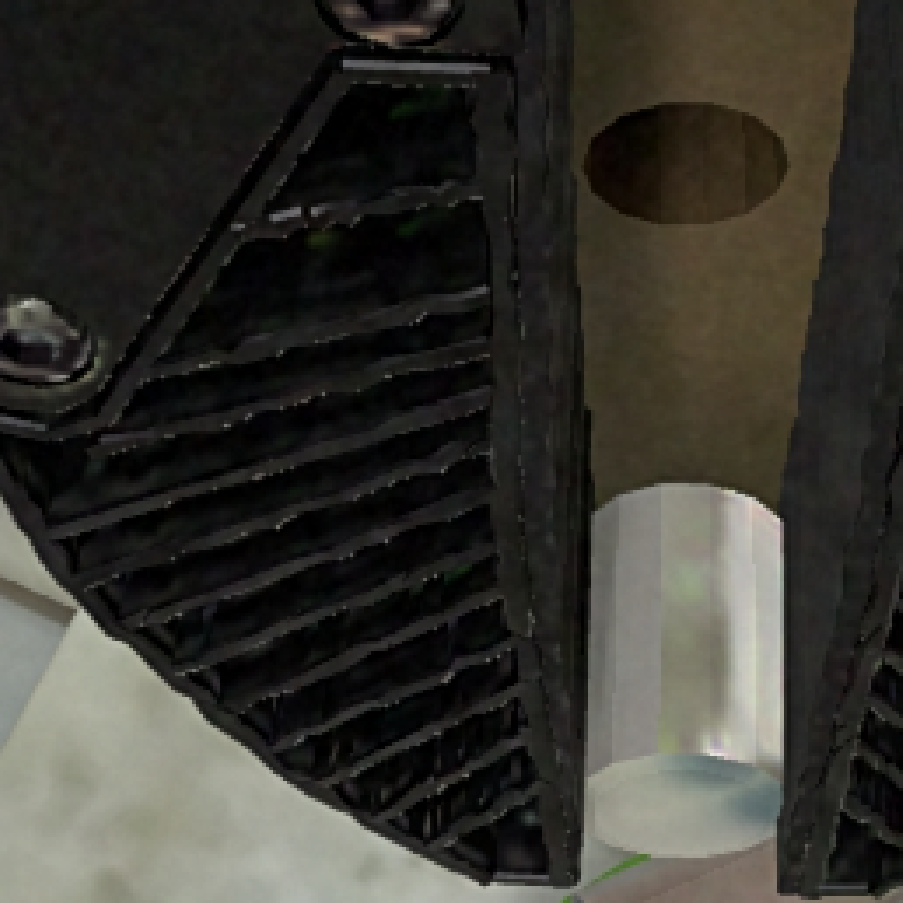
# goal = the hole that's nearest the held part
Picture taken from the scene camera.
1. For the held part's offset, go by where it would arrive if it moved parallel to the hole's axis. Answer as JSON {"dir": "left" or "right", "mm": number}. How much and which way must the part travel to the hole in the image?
{"dir": "right", "mm": 1}
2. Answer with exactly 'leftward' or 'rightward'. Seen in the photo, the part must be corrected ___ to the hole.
rightward
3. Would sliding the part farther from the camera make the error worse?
Yes
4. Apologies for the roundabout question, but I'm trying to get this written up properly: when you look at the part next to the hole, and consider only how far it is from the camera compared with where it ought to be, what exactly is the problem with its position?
It's too far from the camera
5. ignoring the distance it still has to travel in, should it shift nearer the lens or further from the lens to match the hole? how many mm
nearer the lens, 2 mm
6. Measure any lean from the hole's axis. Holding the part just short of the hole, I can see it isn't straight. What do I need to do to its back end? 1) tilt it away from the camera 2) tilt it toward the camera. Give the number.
1
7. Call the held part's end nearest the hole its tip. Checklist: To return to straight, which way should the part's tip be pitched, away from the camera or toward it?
The tip should be pitched 7° toward the camera.
